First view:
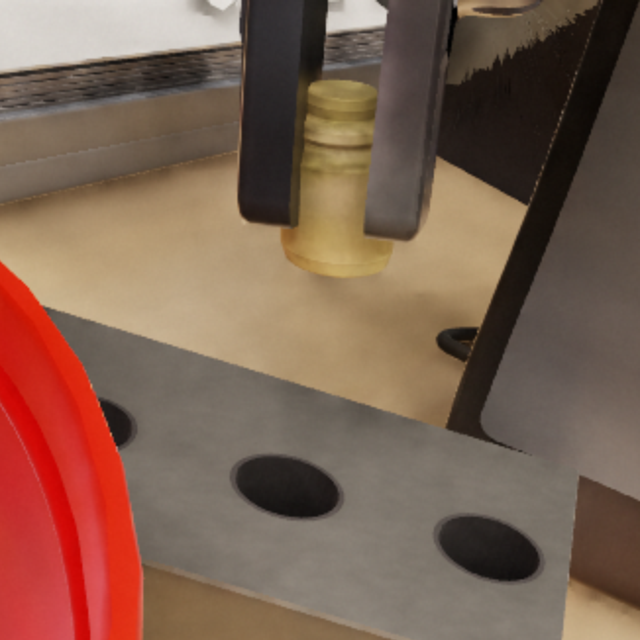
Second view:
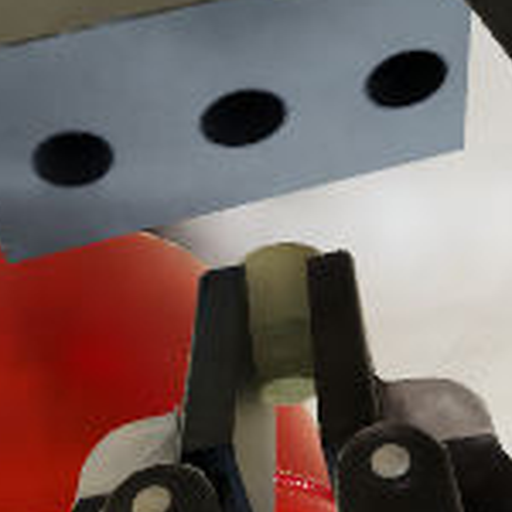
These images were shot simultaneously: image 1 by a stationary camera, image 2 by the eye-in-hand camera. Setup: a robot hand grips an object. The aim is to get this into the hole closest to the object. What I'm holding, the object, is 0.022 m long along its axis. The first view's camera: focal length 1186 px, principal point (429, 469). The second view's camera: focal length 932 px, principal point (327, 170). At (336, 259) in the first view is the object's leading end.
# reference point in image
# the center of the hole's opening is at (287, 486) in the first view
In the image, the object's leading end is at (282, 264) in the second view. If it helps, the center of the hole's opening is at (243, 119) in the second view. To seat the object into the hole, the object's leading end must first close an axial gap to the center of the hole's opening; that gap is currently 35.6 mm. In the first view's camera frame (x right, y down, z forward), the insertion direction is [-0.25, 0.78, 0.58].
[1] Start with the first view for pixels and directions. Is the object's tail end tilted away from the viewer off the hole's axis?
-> yes
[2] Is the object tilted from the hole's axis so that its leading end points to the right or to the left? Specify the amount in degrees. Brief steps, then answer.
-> Leading end at (336, 259)
20 mm back along its center line: (343, 105)
If it were straight, that would be at (370, 113)
The difference has a component of 28.6 px to the left
At about 8.4 px/mm, that's 28.6 / 8.4 = 3.4 mm
Its tail end leans asin(3.4 / 20) = 10° that way, so its leading end points to the right
Answer: right, 10°
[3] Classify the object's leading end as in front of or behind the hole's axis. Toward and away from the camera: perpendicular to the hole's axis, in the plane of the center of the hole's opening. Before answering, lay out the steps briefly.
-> The first view: leading end at (336, 259), hole at (287, 486)
The second view: leading end at (282, 264), hole at (243, 119)
Let g be the gap along the axis, d the offset away from the first view's camera, and s the offset to the right in the first view
s ≈ -0.4 mm
In the first view it looks 30.1 mm out along the axis: 0.79 g + 0.62 d = 30.1
In the second view it looks 22.7 mm out along the axis: 0.7 g - 0.71 d - 0.04 s = 22.7
Solving: g = 35.6 mm, d = 3.2 mm
Answer: behind
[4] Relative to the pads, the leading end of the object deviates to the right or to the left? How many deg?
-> right, 1°
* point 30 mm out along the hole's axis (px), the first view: (328, 309)
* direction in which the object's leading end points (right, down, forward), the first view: [-0.08, 0.83, 0.54]
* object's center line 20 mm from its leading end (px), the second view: (289, 380)
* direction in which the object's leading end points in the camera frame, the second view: [-0.08, -0.72, 0.69]
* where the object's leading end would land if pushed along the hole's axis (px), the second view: (236, 107)
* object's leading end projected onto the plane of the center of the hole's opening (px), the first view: (287, 472)
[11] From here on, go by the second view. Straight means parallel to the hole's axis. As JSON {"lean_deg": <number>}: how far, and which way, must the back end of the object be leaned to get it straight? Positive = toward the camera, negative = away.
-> {"lean_deg": -3}
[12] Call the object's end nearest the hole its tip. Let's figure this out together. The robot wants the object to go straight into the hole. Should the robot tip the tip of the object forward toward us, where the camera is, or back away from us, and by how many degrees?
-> Forward toward us, 3 degrees.
